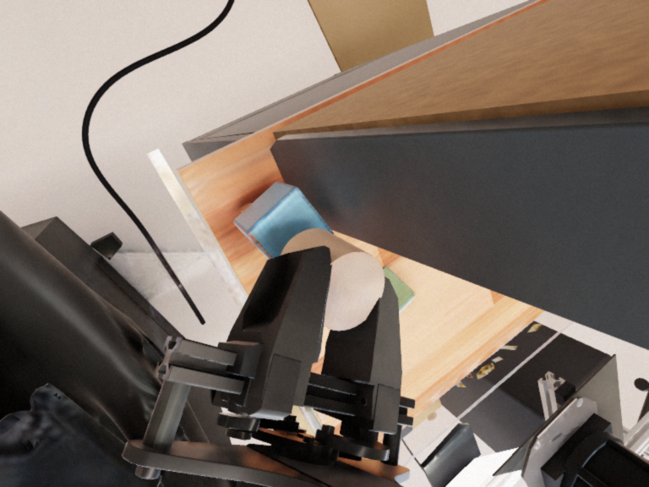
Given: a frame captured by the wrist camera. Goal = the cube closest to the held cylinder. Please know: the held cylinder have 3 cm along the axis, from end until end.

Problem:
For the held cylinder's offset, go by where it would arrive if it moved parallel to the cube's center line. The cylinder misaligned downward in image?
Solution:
Yes
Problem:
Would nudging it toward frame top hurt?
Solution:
No
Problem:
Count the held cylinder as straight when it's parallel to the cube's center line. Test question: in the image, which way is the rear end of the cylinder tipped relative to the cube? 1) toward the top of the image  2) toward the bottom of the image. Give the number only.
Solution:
2
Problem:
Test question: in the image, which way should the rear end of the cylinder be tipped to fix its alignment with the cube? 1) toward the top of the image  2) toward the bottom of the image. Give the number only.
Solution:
1
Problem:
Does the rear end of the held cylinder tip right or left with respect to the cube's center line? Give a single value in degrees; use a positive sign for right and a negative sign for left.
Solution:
4
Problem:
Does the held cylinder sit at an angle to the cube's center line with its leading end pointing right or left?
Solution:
left
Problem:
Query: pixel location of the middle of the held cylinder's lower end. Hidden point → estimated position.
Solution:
x=310, y=262
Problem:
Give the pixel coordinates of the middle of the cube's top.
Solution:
x=293, y=234
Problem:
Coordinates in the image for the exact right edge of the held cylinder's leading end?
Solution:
x=341, y=257
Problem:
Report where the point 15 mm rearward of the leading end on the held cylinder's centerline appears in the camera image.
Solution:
x=329, y=276
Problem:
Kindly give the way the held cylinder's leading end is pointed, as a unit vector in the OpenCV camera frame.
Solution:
[-0.49, -0.30, 0.82]
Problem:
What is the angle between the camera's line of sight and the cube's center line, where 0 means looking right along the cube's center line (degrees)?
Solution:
24
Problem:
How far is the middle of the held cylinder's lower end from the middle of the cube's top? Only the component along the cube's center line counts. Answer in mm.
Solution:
16.7 mm
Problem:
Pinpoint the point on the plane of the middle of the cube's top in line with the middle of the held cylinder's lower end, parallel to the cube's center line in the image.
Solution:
x=296, y=252
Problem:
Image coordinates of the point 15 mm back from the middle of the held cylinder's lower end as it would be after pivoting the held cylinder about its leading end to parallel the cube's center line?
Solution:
x=326, y=274
